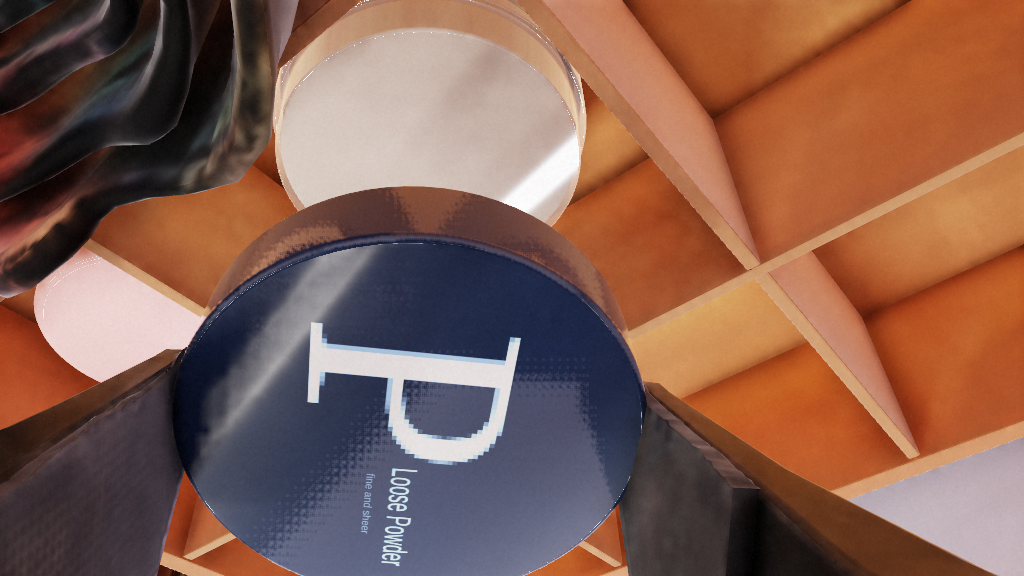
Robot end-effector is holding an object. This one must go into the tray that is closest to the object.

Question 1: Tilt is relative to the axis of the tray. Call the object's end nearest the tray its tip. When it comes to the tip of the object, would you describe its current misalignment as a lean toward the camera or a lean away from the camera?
Away
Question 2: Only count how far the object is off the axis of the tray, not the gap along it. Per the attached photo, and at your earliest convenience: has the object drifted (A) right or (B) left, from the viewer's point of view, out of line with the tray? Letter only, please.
B
